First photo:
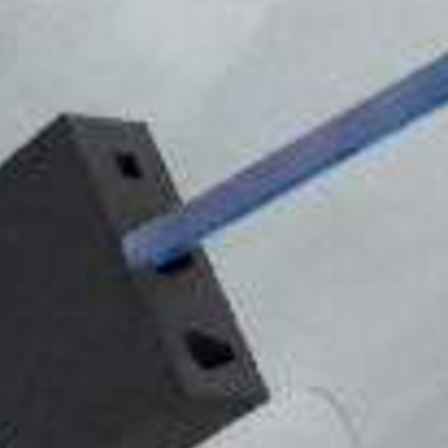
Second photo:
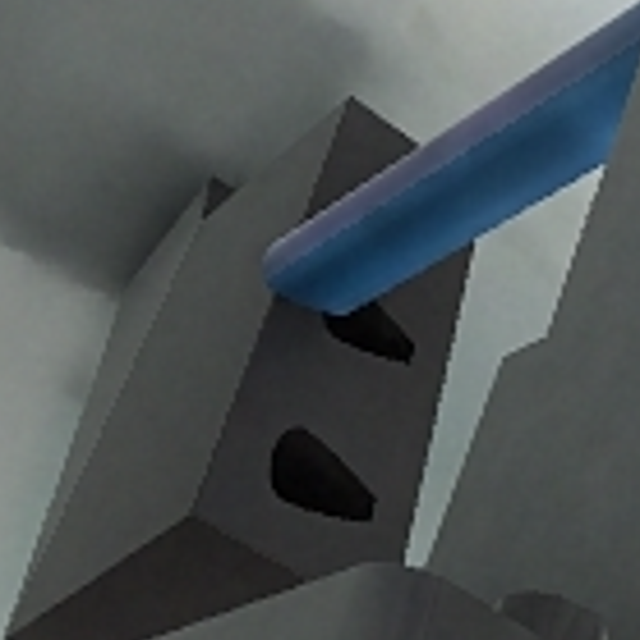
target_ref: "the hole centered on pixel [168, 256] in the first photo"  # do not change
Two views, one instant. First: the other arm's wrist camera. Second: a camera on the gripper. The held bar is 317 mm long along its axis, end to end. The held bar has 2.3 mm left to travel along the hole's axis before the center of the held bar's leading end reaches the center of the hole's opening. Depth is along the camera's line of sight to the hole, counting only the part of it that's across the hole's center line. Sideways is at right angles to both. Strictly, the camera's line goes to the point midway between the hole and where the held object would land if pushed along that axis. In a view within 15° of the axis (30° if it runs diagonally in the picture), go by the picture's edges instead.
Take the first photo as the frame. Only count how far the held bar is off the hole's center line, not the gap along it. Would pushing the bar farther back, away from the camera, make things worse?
No

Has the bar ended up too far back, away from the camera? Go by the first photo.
No

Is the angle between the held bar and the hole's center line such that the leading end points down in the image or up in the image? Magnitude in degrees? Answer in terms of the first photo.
up, 7°

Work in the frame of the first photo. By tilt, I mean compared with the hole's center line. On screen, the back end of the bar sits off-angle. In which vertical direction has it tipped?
Down

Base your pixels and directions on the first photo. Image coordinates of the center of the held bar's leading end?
[144, 254]

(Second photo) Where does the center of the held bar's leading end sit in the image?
[305, 281]

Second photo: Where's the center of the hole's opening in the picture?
[369, 326]

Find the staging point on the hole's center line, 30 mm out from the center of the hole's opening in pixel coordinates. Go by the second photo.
[519, 219]

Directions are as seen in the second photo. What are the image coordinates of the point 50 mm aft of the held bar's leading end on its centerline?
[566, 120]

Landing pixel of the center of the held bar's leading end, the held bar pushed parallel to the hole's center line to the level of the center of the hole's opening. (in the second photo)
[295, 289]

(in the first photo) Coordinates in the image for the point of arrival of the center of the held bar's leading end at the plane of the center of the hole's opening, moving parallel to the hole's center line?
[135, 260]

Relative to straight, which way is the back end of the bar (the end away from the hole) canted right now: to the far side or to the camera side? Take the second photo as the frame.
Camera side

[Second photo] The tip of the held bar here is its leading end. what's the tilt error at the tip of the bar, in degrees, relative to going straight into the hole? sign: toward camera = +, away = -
-6°
